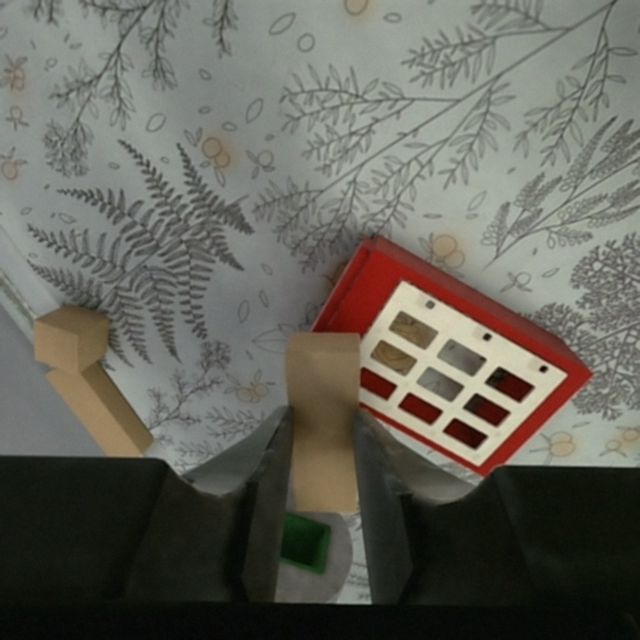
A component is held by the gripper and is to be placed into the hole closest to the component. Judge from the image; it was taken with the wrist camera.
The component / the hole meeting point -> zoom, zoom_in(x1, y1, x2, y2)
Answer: zoom_in(230, 300, 550, 620)
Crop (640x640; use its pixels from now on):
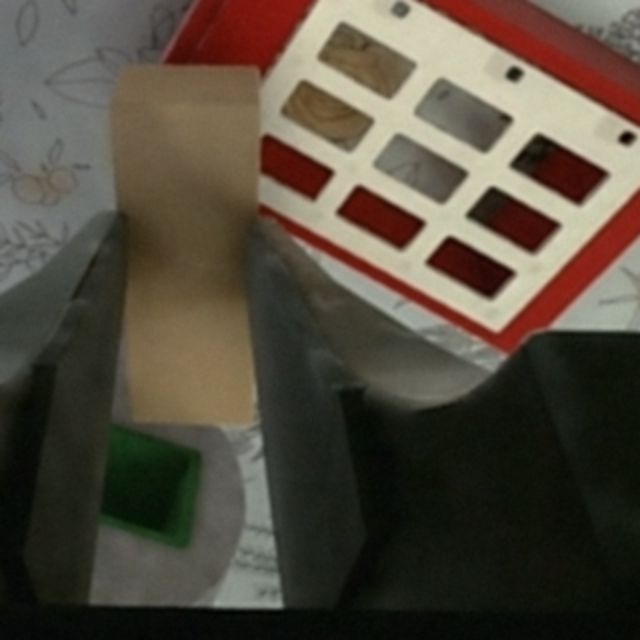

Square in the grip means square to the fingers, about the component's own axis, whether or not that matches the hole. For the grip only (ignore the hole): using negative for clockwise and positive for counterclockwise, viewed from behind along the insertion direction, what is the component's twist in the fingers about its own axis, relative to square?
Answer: -4°

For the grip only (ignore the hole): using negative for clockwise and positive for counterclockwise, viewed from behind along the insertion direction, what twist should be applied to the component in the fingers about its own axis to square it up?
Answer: 4°

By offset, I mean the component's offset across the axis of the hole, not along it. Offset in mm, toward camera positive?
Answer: -11.4 mm

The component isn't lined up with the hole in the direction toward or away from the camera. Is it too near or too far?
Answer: Too far

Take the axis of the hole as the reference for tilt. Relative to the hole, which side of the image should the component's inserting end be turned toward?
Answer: Left

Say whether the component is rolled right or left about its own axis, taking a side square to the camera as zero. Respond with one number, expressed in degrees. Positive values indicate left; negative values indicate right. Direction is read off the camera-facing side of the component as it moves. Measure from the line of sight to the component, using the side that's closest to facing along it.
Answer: 4

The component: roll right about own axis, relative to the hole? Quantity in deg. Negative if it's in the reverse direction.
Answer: 5

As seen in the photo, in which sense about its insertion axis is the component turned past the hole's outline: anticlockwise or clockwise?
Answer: anticlockwise

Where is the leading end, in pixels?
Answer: [193, 396]

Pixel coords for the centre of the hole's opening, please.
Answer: [114, 472]

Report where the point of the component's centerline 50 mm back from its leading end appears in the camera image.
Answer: [189, 201]

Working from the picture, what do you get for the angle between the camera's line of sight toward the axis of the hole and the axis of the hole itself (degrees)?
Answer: 38°

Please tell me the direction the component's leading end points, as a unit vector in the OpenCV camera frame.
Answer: [0.02, 0.91, 0.42]

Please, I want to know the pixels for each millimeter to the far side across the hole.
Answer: 4.3

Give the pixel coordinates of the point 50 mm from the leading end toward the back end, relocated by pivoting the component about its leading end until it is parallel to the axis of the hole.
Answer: [259, 208]

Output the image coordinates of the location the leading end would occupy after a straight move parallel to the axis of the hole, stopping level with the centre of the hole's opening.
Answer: [175, 446]

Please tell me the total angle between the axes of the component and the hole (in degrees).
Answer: 15°
